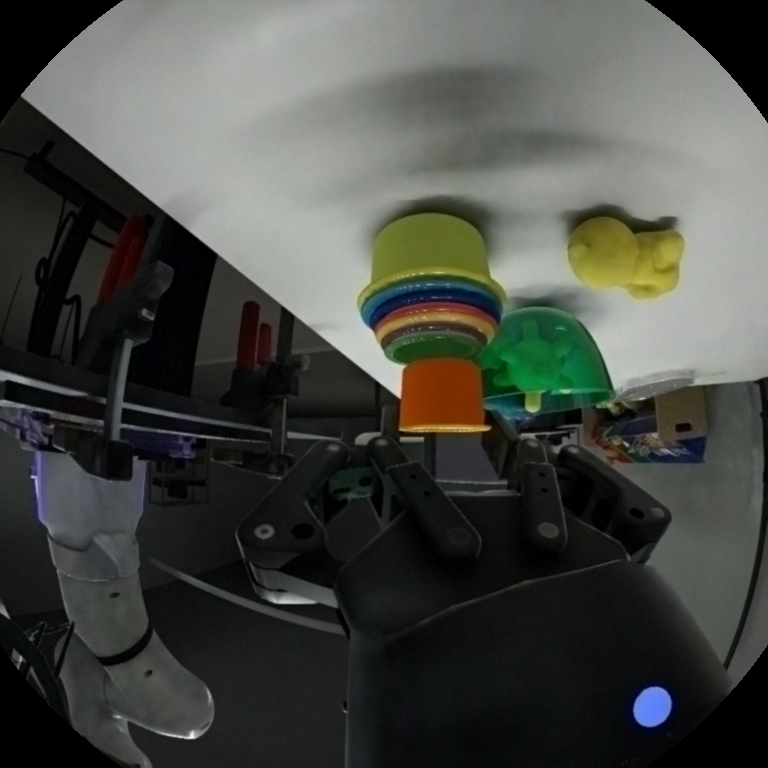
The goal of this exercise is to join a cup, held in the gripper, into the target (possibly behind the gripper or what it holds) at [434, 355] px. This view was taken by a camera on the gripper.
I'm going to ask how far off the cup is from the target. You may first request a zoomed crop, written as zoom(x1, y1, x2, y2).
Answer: zoom(380, 300, 530, 450)
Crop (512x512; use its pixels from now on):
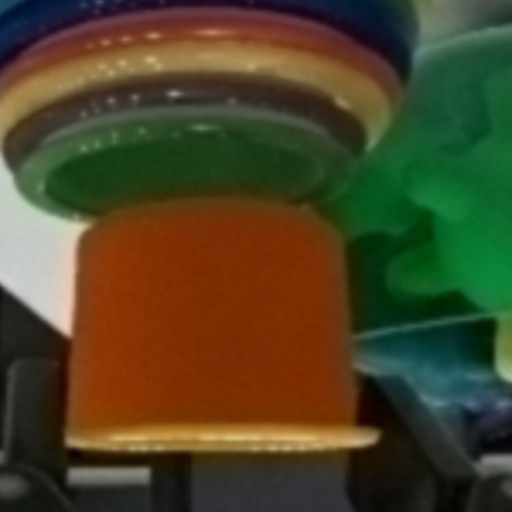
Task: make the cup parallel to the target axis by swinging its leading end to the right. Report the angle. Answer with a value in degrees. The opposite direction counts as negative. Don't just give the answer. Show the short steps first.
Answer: Leading end at (210, 228)
30 mm back along its center line: (211, 419)
If it were straight, that would be at (215, 419)
The difference has a component of 3.8 px to the left
At about 6.54 px/mm, that's 3.8 / 6.54 = 0.6 mm
Its rear end leans asin(0.6 / 30) = 1° that way, so its leading end points to the right
Answer: -1
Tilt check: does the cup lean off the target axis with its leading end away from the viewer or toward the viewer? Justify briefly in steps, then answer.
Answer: If it were straight, the cup would be seen about 75° from end-on
It's seen about 77° from end-on
Its rear end leans 77 - 75 = 2° away from the viewer, so its leading end points toward the viewer
Answer: Toward
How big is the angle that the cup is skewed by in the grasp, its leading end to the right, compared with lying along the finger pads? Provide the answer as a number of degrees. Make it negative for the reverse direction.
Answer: -1
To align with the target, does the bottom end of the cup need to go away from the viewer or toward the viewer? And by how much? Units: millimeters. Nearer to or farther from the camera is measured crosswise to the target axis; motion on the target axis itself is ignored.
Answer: 2.0 mm away
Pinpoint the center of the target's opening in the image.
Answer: (185, 189)
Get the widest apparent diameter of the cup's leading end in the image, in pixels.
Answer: 252
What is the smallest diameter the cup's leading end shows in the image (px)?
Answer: 60
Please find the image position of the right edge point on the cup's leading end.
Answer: (335, 226)
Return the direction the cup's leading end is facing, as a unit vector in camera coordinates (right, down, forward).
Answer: [0.02, -0.98, 0.18]
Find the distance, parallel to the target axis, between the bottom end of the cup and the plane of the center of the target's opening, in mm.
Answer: 7.1 mm
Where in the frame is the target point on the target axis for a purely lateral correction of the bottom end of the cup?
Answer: (186, 232)
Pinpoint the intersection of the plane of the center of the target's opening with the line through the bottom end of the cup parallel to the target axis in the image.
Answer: (208, 185)
